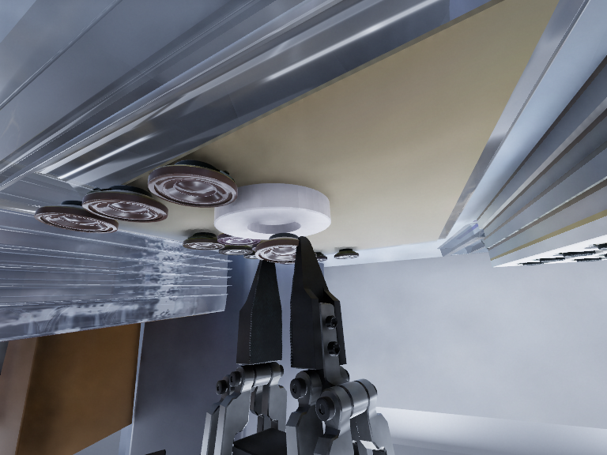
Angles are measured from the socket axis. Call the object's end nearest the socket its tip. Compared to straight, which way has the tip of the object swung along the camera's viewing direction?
Away from the camera
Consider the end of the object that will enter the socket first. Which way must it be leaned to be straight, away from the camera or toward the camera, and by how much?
Toward the camera, 9°
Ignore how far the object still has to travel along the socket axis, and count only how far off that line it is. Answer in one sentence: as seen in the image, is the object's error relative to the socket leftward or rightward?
Its error is rightward.
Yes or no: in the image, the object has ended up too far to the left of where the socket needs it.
No
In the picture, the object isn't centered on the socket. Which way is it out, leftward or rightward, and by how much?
Rightward, 5.7 mm
